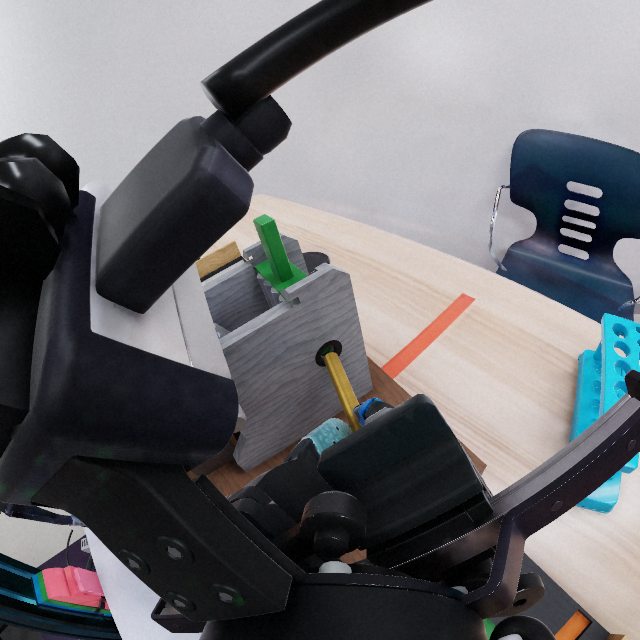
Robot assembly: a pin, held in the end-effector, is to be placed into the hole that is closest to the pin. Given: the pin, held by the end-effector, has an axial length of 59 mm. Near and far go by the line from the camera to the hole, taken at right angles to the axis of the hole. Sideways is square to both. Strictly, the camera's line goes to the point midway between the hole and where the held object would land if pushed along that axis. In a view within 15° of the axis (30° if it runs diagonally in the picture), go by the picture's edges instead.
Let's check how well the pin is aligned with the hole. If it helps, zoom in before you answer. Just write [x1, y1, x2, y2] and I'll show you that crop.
[290, 310, 390, 410]
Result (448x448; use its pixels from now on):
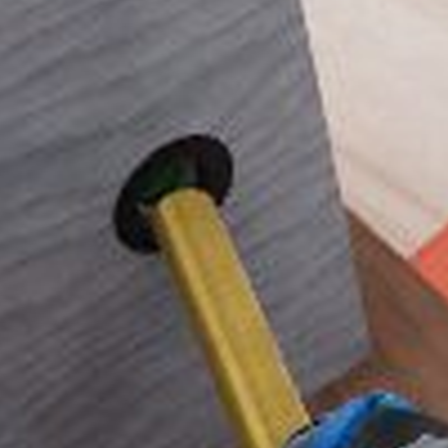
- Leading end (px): [180, 210]
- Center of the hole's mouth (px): [174, 194]
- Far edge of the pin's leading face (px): [195, 226]
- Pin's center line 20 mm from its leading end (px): [232, 333]
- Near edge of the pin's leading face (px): [165, 193]
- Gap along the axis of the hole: 5.6 mm
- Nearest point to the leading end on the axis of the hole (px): [198, 220]
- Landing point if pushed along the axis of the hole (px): [156, 184]
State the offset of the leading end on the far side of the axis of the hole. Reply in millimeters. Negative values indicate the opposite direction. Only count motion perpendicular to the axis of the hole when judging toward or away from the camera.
-3.8
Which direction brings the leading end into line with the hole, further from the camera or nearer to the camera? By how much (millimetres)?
Further, 3.8 mm
